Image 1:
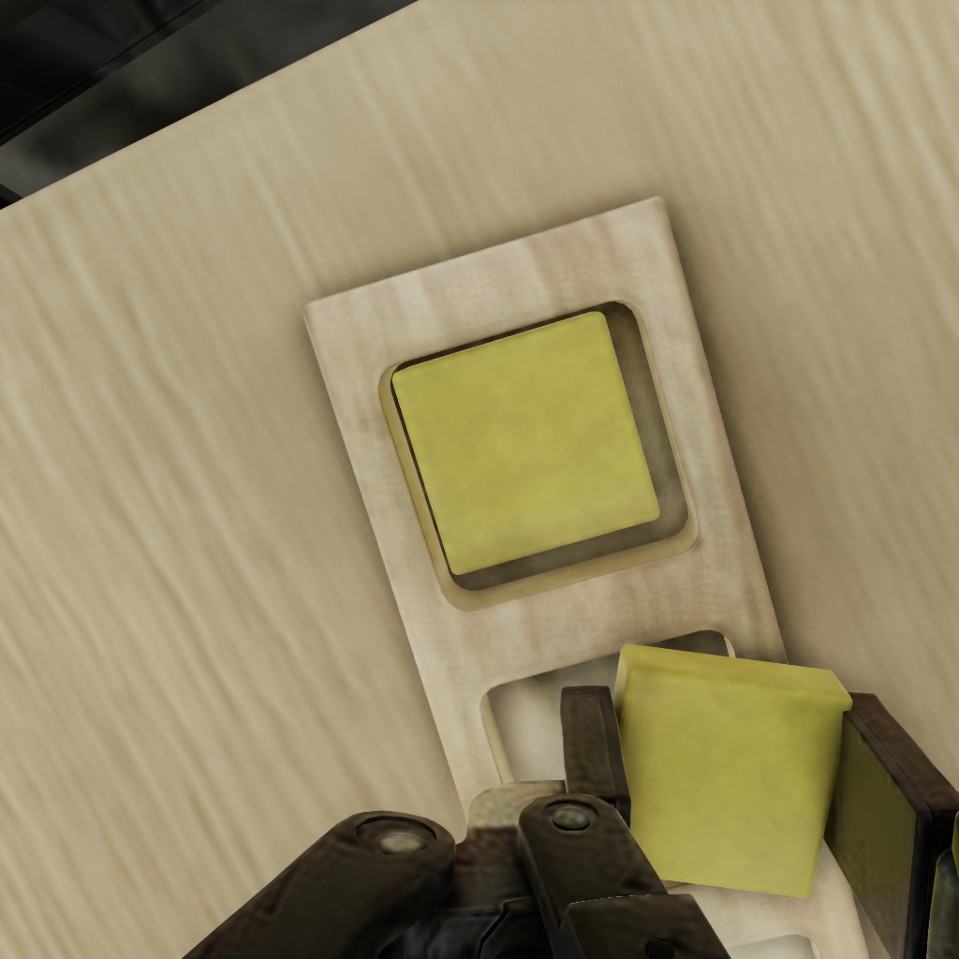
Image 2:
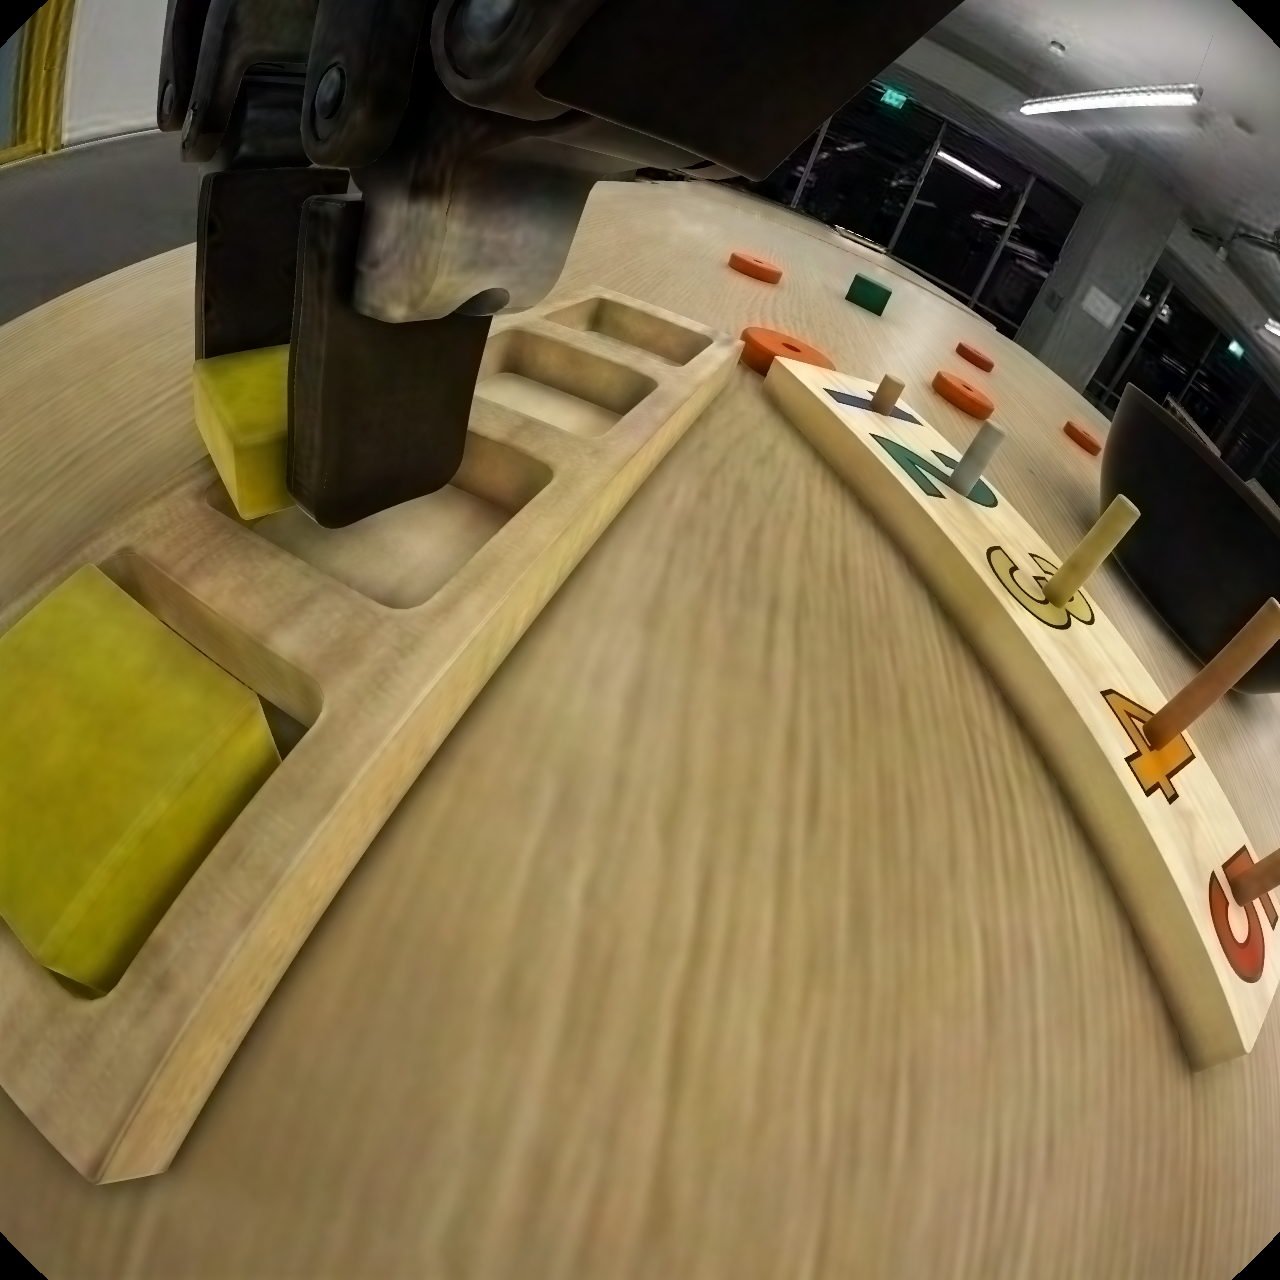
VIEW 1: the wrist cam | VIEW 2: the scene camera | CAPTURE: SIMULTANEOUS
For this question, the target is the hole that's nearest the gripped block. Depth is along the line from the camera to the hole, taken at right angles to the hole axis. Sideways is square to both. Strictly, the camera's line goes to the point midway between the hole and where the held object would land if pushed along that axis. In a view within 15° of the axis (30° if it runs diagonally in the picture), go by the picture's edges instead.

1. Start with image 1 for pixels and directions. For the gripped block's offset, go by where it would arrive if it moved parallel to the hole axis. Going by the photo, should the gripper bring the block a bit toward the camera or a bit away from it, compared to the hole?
A bit away from the camera, 1 mm.
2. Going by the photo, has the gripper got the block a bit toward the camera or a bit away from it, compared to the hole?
A bit toward the camera, 1 mm.
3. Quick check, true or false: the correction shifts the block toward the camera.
False
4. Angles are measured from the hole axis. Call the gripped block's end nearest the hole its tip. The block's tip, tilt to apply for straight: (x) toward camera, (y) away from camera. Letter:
y
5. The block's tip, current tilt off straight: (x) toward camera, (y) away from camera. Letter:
x
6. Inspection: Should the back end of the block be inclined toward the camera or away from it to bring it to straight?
The back end should be inclined 4° toward the camera.
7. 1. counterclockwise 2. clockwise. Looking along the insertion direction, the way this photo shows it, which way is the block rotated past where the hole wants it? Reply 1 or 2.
2
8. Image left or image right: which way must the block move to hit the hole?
Image left
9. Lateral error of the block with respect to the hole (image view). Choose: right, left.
Right
